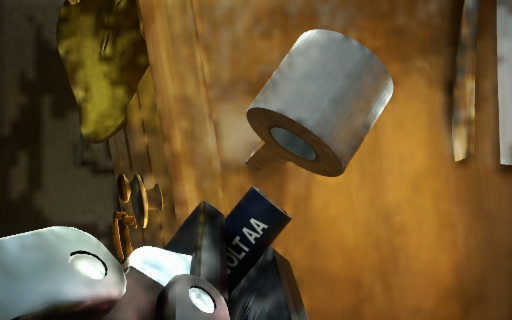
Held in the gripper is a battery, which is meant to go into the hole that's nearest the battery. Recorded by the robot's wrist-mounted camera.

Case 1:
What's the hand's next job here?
Swing the battery's tail end 5.6° right and 15.0° towards the camera, pivoting on its leading end. Move the battery 4 mm left and 5 mm away from the camera. Then slide it straight in.
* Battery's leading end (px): (272, 201)
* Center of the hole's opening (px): (292, 144)
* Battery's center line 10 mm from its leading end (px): (249, 229)
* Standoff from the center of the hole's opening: 19 mm
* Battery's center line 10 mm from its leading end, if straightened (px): (252, 232)
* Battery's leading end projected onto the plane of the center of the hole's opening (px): (308, 146)
